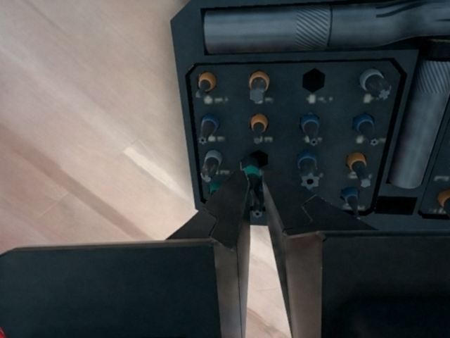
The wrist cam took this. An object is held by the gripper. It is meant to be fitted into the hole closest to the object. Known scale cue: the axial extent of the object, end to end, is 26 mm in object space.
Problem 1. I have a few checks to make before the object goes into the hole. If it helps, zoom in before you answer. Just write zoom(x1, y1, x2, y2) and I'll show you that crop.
zoom(200, 130, 300, 230)
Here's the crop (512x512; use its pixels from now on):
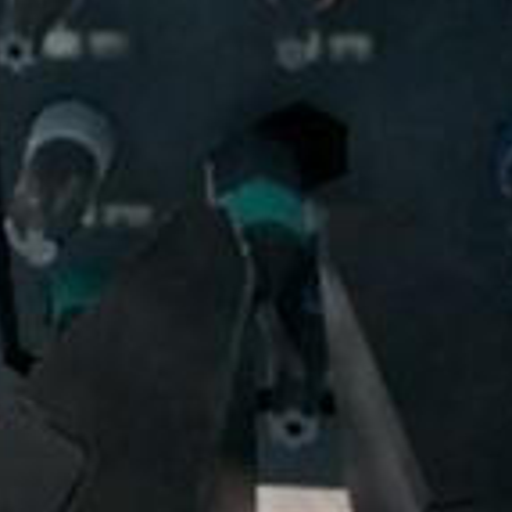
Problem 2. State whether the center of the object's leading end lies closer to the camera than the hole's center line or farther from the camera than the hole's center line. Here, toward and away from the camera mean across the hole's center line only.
farther
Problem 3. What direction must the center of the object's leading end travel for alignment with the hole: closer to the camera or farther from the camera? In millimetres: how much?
2 mm closer
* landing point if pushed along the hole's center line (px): [250, 159]
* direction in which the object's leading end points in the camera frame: [-0.01, -0.43, 0.90]
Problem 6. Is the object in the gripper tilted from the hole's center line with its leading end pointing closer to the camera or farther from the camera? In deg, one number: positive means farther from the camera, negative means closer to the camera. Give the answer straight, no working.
7
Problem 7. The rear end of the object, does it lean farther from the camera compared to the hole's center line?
no
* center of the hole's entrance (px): [301, 148]
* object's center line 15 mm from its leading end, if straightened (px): [232, 279]
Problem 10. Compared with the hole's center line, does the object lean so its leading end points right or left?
left
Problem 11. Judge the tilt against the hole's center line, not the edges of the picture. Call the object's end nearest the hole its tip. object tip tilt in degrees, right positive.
-8
